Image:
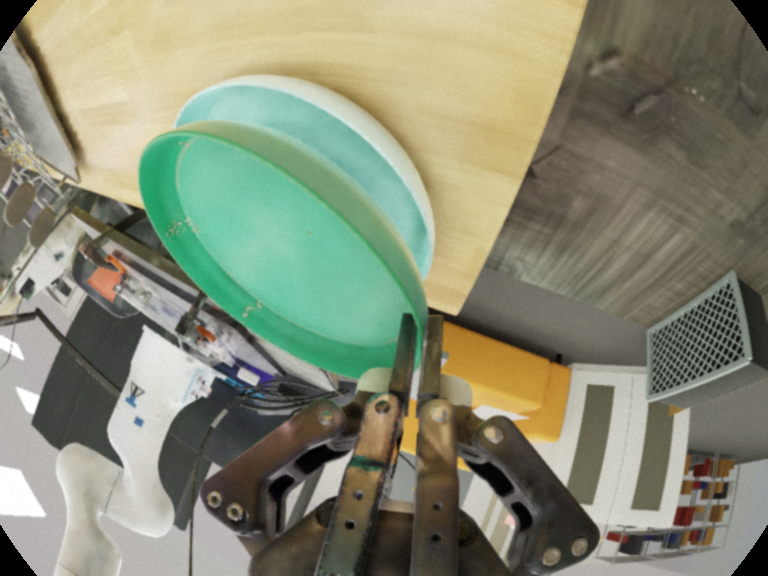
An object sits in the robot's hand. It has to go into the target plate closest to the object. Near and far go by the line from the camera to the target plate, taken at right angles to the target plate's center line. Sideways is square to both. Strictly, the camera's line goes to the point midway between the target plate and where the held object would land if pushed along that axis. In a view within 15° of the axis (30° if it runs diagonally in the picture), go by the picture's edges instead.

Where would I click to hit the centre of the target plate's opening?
[283, 220]
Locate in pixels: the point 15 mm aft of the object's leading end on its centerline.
[266, 277]
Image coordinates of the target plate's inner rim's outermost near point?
[347, 125]
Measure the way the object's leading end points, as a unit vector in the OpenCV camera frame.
[0.40, -0.75, 0.53]
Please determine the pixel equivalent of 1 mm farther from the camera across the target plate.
0.8
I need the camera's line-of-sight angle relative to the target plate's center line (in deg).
62
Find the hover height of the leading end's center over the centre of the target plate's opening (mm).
24.2
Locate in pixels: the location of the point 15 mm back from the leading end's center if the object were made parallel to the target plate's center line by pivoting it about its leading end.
[268, 280]
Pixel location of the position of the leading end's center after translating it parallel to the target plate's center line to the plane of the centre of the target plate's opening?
[302, 226]
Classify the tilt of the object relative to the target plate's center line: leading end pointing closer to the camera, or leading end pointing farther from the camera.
Farther
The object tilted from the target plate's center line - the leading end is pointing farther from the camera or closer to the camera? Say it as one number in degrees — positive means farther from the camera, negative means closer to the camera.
4
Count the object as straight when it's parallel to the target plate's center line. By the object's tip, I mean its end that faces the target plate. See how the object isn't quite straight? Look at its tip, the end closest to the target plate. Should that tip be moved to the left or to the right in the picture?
Left
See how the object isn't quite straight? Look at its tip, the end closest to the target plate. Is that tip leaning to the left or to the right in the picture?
Right
